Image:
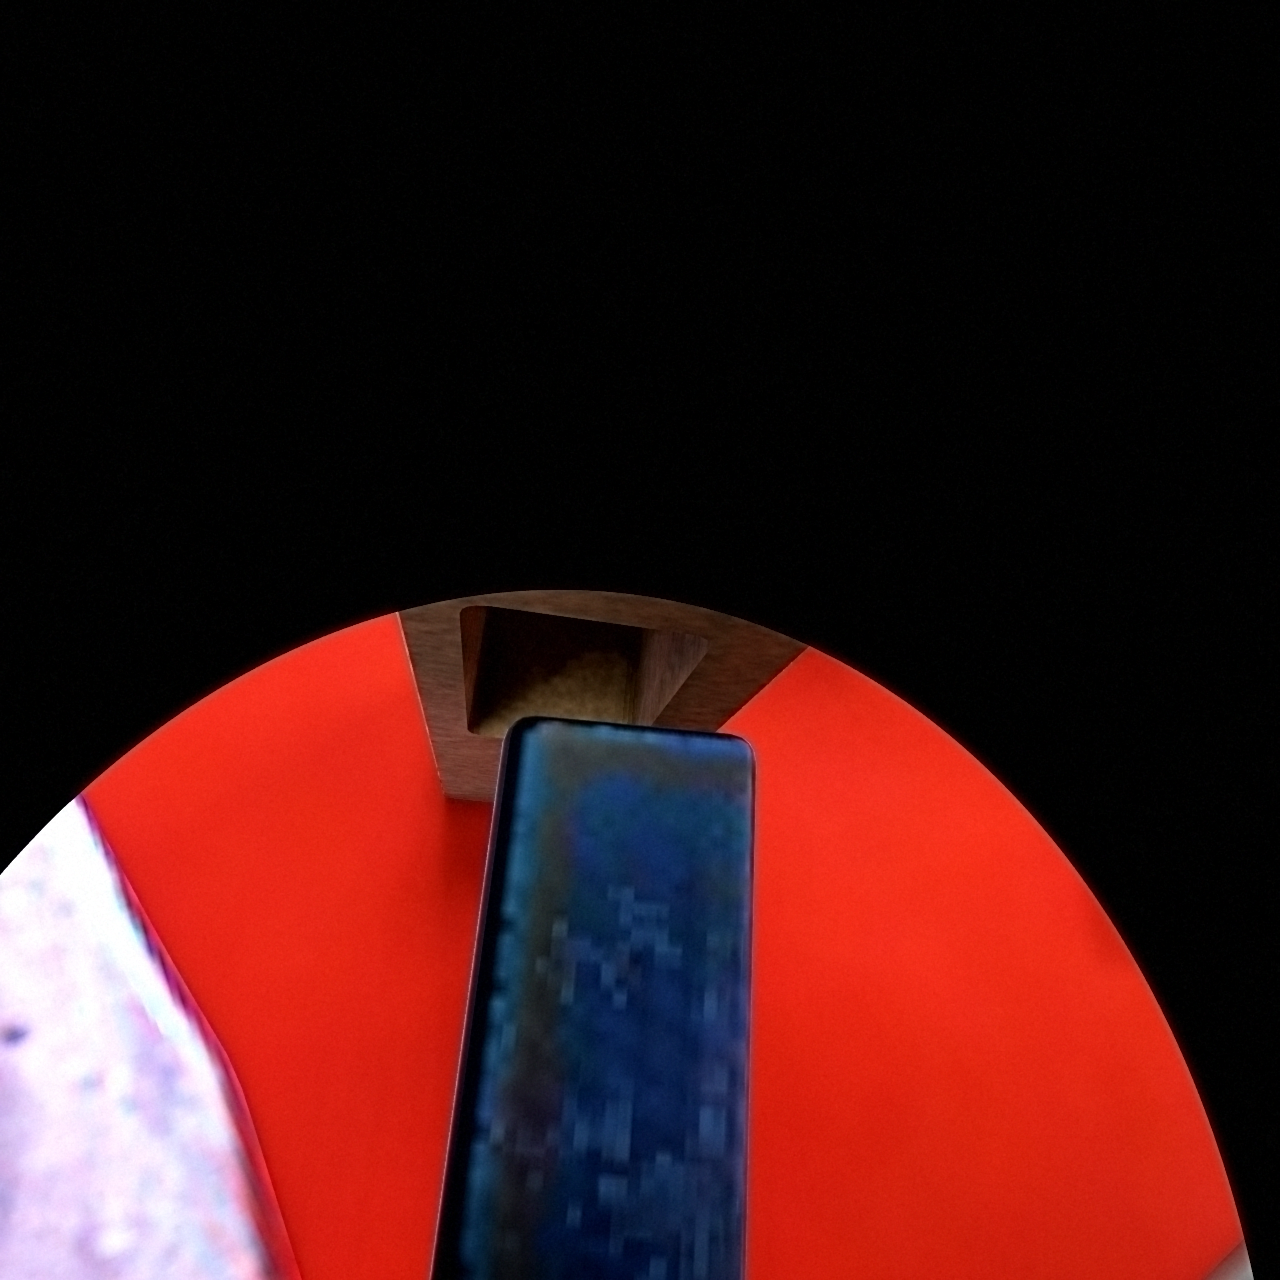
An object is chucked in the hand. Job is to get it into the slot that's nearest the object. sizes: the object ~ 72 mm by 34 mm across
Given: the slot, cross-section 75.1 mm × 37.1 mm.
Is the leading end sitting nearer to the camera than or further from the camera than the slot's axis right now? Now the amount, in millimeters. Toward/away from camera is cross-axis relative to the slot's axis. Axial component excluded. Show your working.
Leading end at x=617, y=770, slot at x=565, y=696
Gap along the axis ≈ 14.1 mm
Pushed straight in, it lands at x=624, y=692
Its miss has a component of 9.5 px nearer to the camera
Scale that way ≈ 1.66 px/mm
Offset = 9.5 / 1.66 = 5.7 mm
=> Nearer, 5.7 mm
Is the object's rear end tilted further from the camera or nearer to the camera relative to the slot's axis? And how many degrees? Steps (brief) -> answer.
Leading end at x=617, y=770
50 mm back along its center line: x=590, y=1099
If it were straight, that would be at x=589, y=1100
The difference has a component of 1.2 px further from the camera
At about 1.17 px/mm, that's 1.2 / 1.17 = 1.0 mm
Its rear end leans asin(1.0 / 50) = 1° that way, so its leading end points nearer to the camera
=> Further, 1°
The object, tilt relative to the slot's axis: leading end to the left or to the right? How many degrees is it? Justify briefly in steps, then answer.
Leading end at x=617, y=770
50 mm back along its center line: x=590, y=1099
If it were straight, that would be at x=589, y=1100
The difference has a component of 1.3 px to the right
At about 6.67 px/mm, that's 1.3 / 6.67 = 0.2 mm
Its rear end leans asin(0.2 / 50) = 0° that way
=> 0°
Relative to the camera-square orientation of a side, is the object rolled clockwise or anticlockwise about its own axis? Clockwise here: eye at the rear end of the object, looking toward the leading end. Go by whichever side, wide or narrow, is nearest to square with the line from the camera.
Clockwise
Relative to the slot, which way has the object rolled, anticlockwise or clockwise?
Anticlockwise
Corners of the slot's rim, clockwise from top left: x=458, y=601, x=717, y=638, x=629, y=753, x=467, y=734
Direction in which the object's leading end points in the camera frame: [0.07, -0.93, 0.35]
